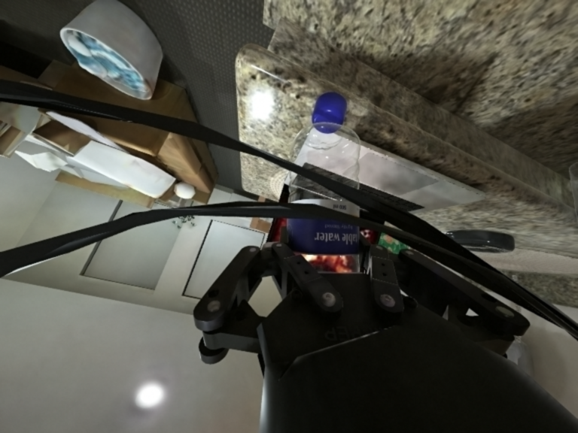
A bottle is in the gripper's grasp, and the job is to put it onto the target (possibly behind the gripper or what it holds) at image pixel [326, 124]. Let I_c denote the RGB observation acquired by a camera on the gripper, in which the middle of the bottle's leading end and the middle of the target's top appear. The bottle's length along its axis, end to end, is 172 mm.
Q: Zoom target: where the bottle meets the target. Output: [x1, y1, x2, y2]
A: [250, 90, 400, 240]
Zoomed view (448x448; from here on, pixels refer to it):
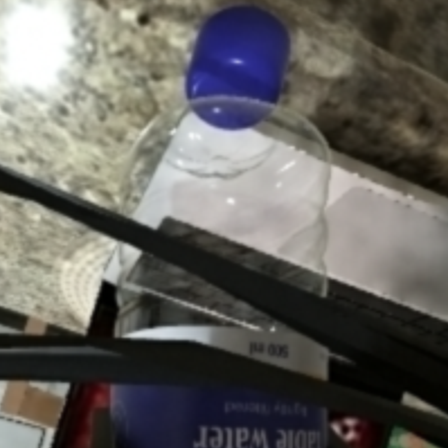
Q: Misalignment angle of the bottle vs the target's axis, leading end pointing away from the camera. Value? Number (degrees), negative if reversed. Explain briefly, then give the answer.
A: If it were straight, the bottle would be seen about 50° from end-on
It's seen about 60° from end-on
Its rear end leans 60 - 50 = 10° away from the camera, so its leading end points toward the camera
=> -10
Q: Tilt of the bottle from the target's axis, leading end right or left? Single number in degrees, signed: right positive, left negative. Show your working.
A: Leading end at (219, 144)
50 mm back along its center line: (215, 295)
If it were straight, that would be at (183, 281)
The difference has a component of 35.0 px right
At about 3.25 px/mm, that's 35.0 / 3.25 = 10.8 mm
Its rear end leans asin(10.8 / 50) = 12° that way, so its leading end points left
=> -12
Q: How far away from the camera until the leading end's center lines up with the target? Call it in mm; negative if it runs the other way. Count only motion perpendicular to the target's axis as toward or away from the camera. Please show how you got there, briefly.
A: Leading end at (219, 144), target at (228, 101)
Gap along the axis ≈ 11.8 mm
Pushed straight on, it lands at (227, 114)
Its miss has a component of 13.2 px away from the camera
Scale that way ≈ 2.43 px/mm
Offset = 13.2 / 2.43 = 5.4 mm
=> -5.4
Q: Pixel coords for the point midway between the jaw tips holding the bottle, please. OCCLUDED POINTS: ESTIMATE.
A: (201, 429)
